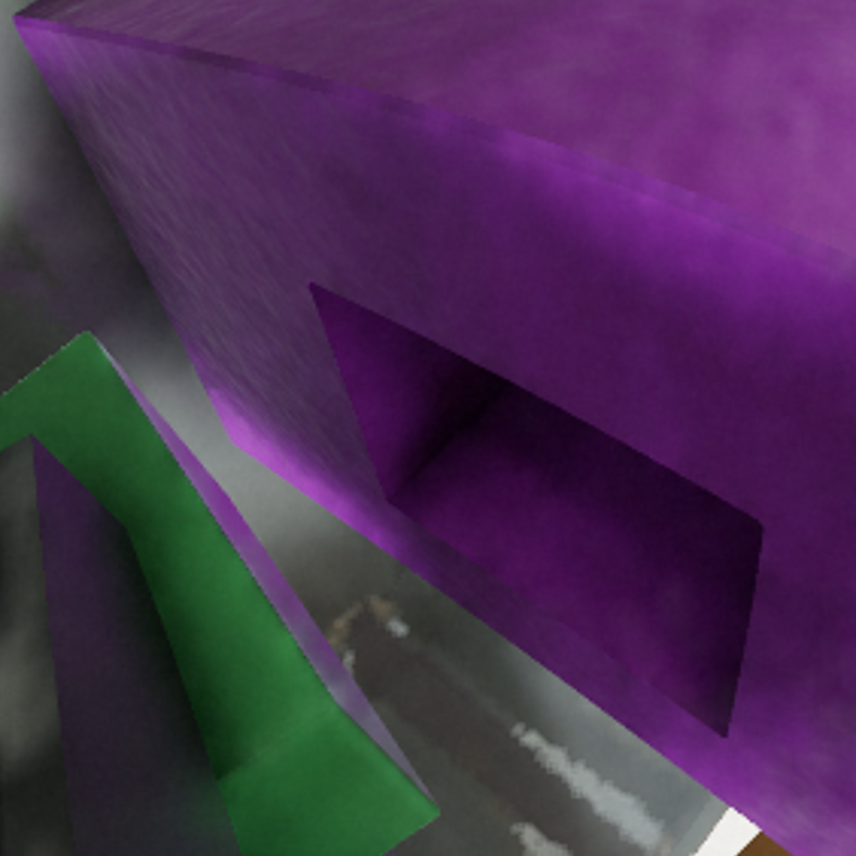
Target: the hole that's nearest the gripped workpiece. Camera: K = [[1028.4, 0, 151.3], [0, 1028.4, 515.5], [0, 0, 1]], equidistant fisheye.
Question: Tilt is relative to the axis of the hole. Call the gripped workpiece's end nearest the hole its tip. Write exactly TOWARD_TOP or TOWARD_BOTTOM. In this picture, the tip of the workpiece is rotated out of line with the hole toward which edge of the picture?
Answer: TOWARD_BOTTOM
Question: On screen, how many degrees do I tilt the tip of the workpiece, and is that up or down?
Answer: 7°, up
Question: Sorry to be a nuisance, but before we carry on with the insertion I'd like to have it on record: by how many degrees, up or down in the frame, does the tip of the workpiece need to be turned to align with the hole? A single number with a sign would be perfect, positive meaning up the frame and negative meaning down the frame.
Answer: +7°
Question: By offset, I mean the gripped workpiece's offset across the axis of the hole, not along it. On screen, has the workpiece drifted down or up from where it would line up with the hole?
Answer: Up
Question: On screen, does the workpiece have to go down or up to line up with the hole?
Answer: Down
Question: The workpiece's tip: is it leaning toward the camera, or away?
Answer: toward
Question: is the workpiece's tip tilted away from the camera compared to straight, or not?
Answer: no
